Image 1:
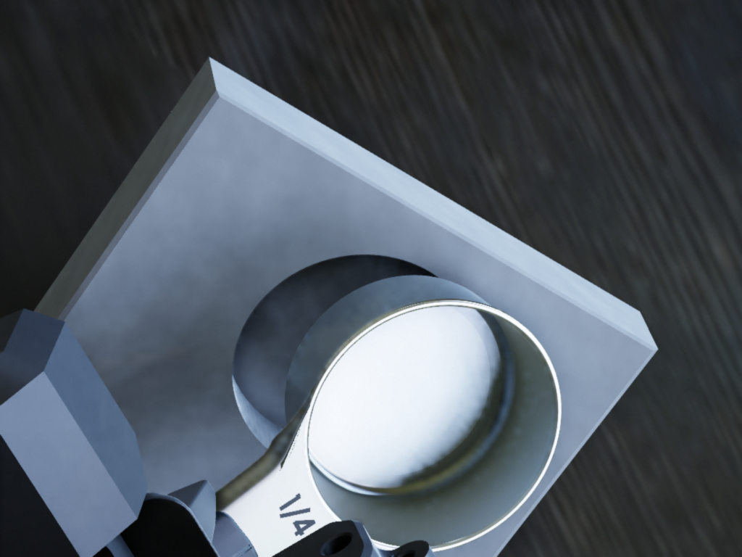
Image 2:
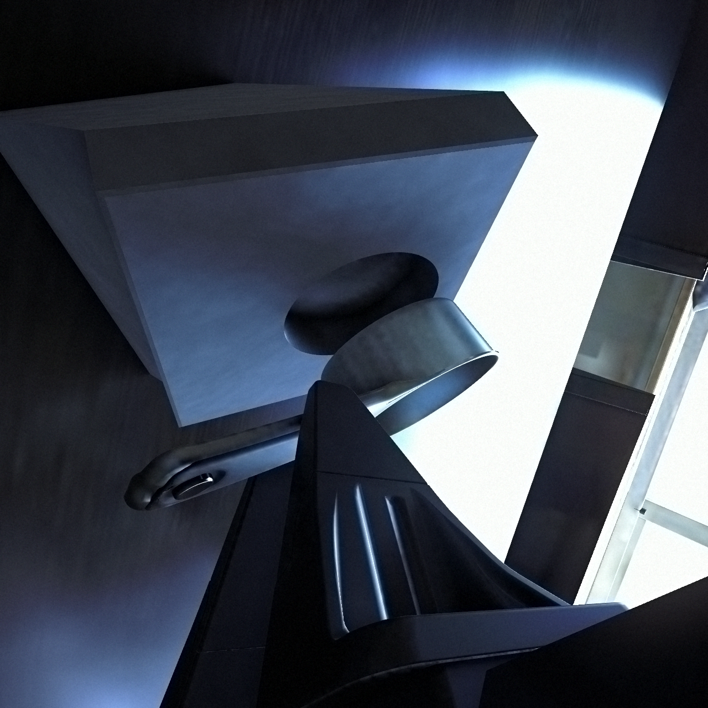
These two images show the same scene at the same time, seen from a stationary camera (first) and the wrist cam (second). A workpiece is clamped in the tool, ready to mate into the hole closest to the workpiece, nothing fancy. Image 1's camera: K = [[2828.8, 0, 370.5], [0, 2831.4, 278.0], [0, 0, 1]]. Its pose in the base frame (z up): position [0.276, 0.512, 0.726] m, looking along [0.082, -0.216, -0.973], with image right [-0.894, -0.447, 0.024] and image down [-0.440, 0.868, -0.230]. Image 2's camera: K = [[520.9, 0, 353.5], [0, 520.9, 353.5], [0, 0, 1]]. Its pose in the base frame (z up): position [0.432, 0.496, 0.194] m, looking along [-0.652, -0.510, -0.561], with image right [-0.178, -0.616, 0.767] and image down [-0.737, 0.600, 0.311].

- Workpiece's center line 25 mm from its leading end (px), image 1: (433, 428)
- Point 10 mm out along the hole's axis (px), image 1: (362, 388)
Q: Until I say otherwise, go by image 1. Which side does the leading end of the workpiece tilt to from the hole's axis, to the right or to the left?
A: Left
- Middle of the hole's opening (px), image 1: (357, 367)
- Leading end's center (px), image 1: (398, 386)
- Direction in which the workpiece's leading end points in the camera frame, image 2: [-0.48, -0.82, 0.31]
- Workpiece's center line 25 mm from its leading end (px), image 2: (423, 402)
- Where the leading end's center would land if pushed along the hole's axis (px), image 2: (374, 315)
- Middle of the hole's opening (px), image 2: (363, 309)
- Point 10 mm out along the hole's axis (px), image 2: (373, 332)
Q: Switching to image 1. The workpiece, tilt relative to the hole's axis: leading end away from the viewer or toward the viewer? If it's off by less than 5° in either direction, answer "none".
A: none
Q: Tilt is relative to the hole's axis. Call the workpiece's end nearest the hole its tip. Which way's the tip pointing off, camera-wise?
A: Away from the camera.
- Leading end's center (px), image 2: (386, 342)
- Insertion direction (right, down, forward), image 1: [-0.13, -0.43, 0.89]
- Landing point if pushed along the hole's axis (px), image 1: (390, 361)
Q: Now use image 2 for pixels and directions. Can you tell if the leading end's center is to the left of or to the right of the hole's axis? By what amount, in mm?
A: Right, 3 mm
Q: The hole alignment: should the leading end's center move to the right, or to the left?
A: Left
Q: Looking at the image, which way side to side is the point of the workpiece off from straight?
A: Left
